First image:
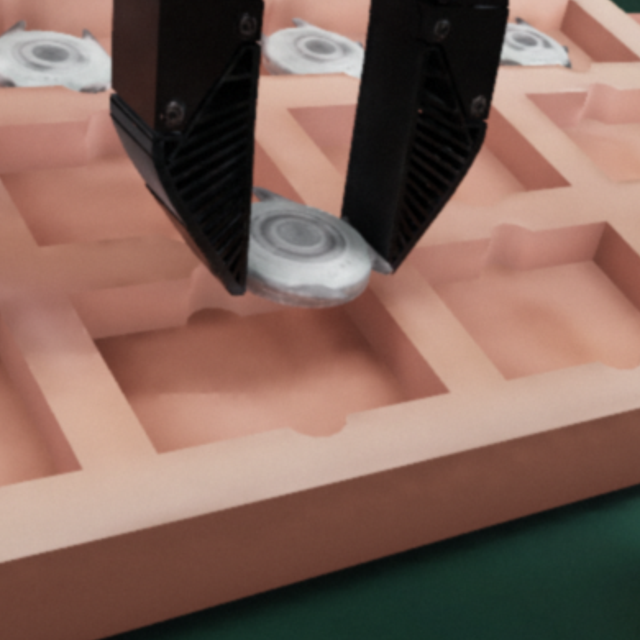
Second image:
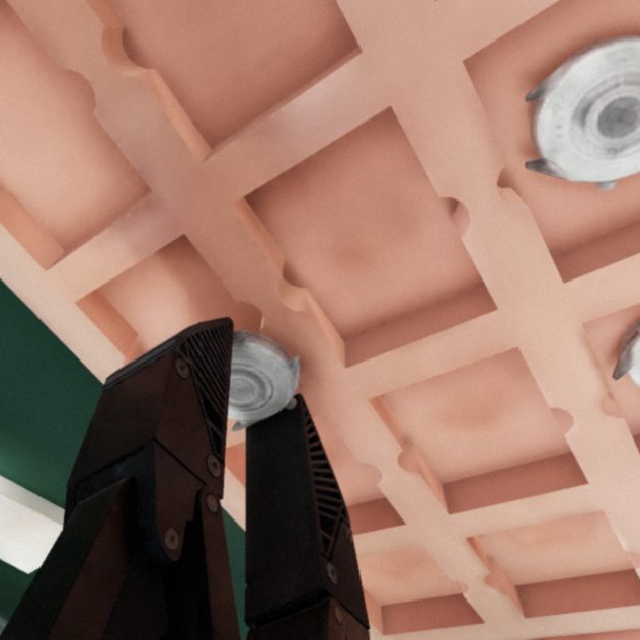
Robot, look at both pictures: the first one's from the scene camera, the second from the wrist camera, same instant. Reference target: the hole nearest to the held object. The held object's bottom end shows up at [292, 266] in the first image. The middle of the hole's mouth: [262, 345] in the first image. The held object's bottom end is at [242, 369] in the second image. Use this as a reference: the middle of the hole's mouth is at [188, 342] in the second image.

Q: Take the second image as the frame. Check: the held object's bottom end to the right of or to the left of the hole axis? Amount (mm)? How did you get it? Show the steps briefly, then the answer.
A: Leading end at [242, 369], hole at [188, 342]
Gap along the axis ≈ 9.7 mm
Pushed straight in, it lands at [246, 353]
Its miss has a component of 58.7 px to the right
Scale that way ≈ 2.43 px/mm
Offset = 58.7 / 2.43 = 24.2 mm
Final answer: right, 24.2 mm
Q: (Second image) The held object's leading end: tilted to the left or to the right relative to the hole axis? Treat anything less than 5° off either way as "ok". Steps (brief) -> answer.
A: Leading end at [242, 369]
10 mm back along its center line: [239, 388]
If it were straight, that would be at [238, 388]
The difference has a component of 1.2 px to the right
At about 2.67 px/mm, that's 1.2 / 2.67 = 0.4 mm
Its rear end leans asin(0.4 / 10) = 2° that way, so its leading end points to the left
Final answer: ok
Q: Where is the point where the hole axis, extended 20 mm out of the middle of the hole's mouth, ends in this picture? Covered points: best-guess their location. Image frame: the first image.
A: [270, 284]
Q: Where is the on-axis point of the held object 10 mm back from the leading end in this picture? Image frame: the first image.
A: [298, 235]
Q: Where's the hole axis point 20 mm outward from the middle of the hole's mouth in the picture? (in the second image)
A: [174, 376]
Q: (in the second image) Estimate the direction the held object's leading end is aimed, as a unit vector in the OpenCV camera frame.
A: [0.10, -0.51, 0.86]
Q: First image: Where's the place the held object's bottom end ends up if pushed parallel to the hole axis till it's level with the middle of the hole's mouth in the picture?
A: [287, 295]
